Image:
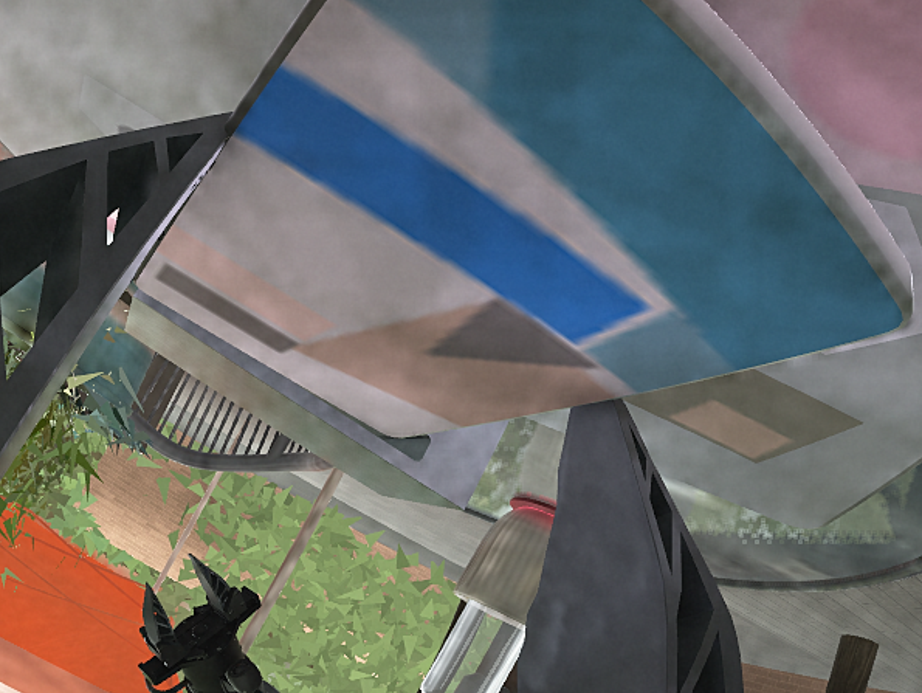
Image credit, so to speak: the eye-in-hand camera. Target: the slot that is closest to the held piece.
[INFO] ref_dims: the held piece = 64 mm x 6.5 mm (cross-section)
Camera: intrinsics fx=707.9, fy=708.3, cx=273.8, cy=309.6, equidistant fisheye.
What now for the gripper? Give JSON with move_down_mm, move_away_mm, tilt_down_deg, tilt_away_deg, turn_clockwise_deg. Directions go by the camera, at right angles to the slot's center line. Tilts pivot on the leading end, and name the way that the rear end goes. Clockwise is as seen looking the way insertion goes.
{"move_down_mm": 8.3, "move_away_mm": 13.2, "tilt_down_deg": 2, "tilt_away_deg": -8, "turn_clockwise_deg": 4}
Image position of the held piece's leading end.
(273, 353)
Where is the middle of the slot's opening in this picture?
(317, 379)
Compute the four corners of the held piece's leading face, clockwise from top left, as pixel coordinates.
(147, 259), (400, 412), (389, 439), (130, 287)
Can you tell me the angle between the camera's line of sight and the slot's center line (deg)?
18°
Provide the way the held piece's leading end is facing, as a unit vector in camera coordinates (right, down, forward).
[-0.36, 0.24, 0.90]
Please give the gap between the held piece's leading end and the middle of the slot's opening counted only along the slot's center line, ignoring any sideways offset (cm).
1.89 cm
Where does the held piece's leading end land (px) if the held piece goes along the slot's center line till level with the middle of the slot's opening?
(252, 363)
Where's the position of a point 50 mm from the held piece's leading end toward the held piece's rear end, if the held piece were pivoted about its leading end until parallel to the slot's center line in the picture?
(363, 311)
